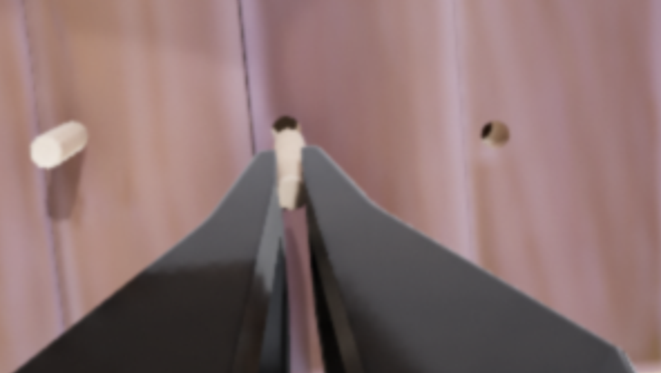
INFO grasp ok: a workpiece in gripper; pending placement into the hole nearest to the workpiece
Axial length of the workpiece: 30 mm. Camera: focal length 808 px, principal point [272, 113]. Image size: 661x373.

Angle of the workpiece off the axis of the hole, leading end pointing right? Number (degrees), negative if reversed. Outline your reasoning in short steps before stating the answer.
Leading end at [289, 142]
30 mm back along its center line: [291, 194]
If it were straight, that would be at [293, 171]
The difference has a component of 1.8 px left
At about 6.67 px/mm, that's 1.8 / 6.67 = 0.3 mm
Its tail end leans asin(0.3 / 30) = 1° that way, so its leading end points right
=> 1

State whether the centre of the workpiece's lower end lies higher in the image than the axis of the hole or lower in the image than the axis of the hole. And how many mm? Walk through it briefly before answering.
Leading end at [289, 142], hole at [286, 130]
Gap along the axis ≈ 4.2 mm
Pushed straight in, it lands at [288, 139]
Its miss has a component of 9.0 px down in the image
Scale that way ≈ 5.18 px/mm
Offset = 9.0 / 5.18 = 1.7 mm
=> lower, 1.7 mm

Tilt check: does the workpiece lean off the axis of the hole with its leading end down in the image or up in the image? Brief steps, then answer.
Leading end at [289, 142]
30 mm back along its center line: [291, 194]
If it were straight, that would be at [293, 171]
The difference has a component of 22.6 px down in the image
At about 6.57 px/mm, that's 22.6 / 6.57 = 3.4 mm
Its tail end leans asin(3.4 / 30) = 7° that way, so its leading end points up in the image
=> up

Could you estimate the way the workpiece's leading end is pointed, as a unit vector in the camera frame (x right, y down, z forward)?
[0.01, -0.23, 0.97]
